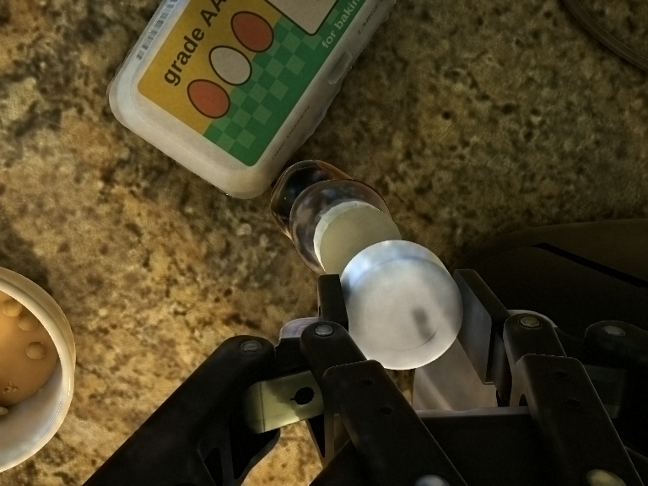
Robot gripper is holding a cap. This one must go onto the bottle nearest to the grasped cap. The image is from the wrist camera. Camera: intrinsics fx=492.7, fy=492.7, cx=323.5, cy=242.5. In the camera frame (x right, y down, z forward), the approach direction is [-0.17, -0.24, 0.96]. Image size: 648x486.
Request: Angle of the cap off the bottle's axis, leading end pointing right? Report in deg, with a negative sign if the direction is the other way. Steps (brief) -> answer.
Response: Leading end at (394, 295)
10 mm back along its center line: (398, 305)
If it were straight, that would be at (403, 305)
The difference has a component of 4.4 px left
At about 2.85 px/mm, that's 4.4 / 2.85 = 1.5 mm
Its tail end leans asin(1.5 / 10) = 9° that way, so its leading end points right
Answer: +9
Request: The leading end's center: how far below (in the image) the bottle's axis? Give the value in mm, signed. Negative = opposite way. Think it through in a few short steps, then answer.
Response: Leading end at (394, 295), bottle at (361, 249)
Gap along the axis ≈ 33.0 mm
Pushed straight on, it lands at (370, 268)
Its miss has a component of 20.0 px down in the image
Scale that way ≈ 2.3 px/mm
Offset = 20.0 / 2.3 = 8.7 mm
Answer: +8.7
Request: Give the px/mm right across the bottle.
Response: 2.3
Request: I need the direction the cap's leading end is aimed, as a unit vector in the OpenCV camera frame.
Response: [-0.02, -0.24, 0.97]
